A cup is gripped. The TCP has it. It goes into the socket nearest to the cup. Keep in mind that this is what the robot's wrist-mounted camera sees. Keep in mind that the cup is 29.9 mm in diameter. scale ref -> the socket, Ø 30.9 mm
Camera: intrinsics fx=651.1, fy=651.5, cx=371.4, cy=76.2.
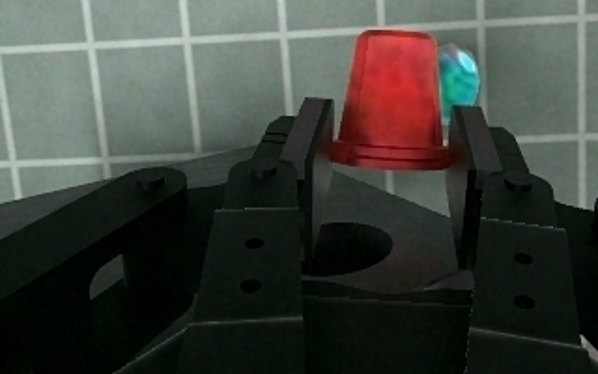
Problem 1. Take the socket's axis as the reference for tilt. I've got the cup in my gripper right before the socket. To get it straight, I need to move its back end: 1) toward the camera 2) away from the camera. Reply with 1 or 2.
1
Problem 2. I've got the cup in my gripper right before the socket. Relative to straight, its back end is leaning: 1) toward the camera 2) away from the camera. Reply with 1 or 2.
2
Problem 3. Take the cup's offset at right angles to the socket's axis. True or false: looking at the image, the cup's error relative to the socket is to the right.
True
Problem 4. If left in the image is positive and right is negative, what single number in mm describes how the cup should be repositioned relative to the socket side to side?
+15 mm
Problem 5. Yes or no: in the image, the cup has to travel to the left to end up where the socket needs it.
Yes
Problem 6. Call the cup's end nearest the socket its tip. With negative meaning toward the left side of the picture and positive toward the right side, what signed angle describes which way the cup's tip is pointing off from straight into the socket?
-7°
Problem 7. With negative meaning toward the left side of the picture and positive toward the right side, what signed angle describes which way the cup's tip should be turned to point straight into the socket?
+7°
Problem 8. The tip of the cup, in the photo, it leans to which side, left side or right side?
left
